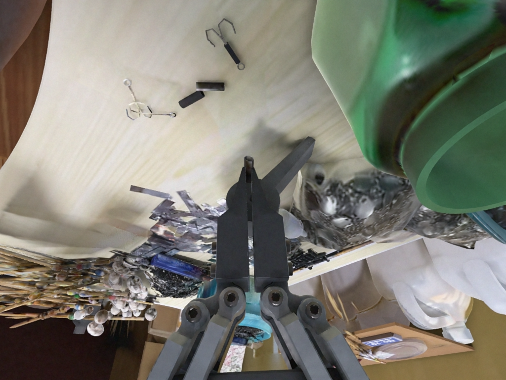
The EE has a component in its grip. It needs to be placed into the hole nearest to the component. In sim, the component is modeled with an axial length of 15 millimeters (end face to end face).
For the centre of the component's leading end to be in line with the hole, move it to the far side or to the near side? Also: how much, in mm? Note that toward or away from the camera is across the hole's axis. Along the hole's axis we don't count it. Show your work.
Leading end at (248, 179), hole at (253, 198)
Gap along the axis ≈ 18.7 mm
Pushed straight in, it lands at (247, 200)
Its miss has a component of 2.0 px to the near side
Scale that way ≈ 1.37 px/mm
Offset = 2.0 / 1.37 = 1.5 mm
Final answer: 1.5 mm to the far side
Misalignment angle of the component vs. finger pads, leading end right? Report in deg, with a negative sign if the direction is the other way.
-1
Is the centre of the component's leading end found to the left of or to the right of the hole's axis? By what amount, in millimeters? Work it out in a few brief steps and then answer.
Leading end at (248, 179), hole at (253, 198)
Gap along the axis ≈ 18.7 mm
Pushed straight in, it lands at (247, 200)
Its miss has a component of 5.1 px left
Scale that way ≈ 1.69 px/mm
Offset = 5.1 / 1.69 = 3.0 mm
Final answer: 3.0 mm left
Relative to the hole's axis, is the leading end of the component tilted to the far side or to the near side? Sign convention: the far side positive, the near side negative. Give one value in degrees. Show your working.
Leading end at (248, 179)
10 mm back along its center line: (248, 165)
If it were straight, that would be at (248, 167)
The difference has a component of 1.4 px to the far side
At about 1.45 px/mm, that's 1.4 / 1.45 = 1.0 mm
Its rear end leans asin(1.0 / 10) = 6° that way, so its leading end points to the near side
Final answer: -6
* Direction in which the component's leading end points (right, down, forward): [-0.03, 0.69, 0.72]
